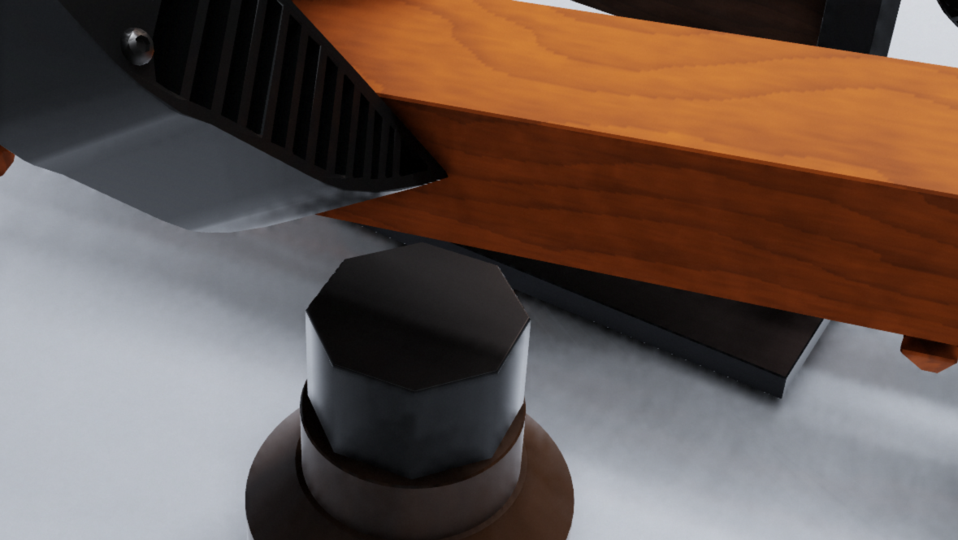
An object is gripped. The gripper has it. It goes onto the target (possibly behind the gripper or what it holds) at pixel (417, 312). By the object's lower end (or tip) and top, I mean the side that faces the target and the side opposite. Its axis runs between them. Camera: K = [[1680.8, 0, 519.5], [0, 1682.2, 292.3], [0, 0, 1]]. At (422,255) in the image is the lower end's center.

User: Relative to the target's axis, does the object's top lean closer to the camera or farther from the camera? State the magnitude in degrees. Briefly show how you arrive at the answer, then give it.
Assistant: If it were straight, the object would be seen about 50° from end-on
It's seen about 43° from end-on
Its top leans 50 - 43 = 7° closer to the camera, so its lower end points farther from the camera
=> Closer, 7 deg
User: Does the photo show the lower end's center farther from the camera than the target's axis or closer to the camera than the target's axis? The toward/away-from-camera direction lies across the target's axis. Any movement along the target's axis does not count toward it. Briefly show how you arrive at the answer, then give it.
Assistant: Lower end at (422,255), target at (417,312)
Gap along the axis ≈ 9.3 mm
Pushed straight on, it lands at (420,304)
Its miss has a component of 8.1 px farther from the camera
Scale that way ≈ 4.66 px/mm
Offset = 8.1 / 4.66 = 1.7 mm
=> Farther
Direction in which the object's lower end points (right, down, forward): [0.12, 0.65, 0.75]
